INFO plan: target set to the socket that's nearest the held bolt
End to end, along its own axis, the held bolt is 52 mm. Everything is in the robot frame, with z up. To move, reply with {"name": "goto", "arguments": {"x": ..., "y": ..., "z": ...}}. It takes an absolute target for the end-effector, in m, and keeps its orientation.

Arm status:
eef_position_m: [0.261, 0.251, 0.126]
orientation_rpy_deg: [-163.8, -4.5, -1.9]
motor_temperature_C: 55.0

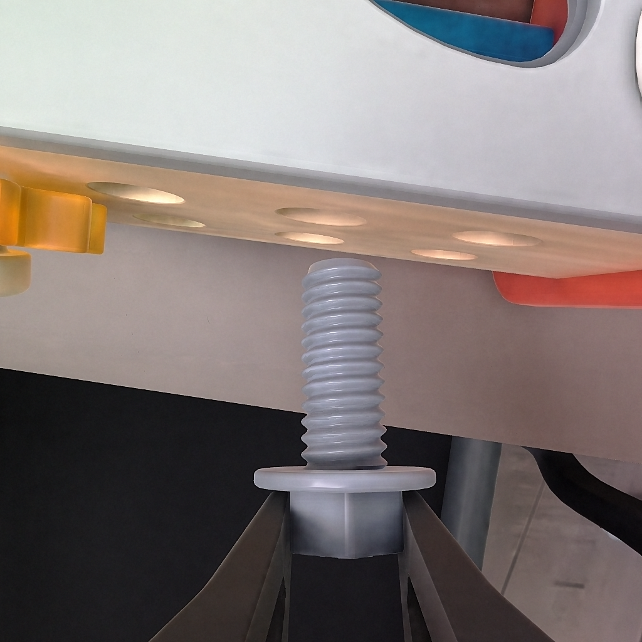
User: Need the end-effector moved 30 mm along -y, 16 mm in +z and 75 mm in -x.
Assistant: {"name": "goto", "arguments": {"x": 0.186, "y": 0.221, "z": 0.142}}
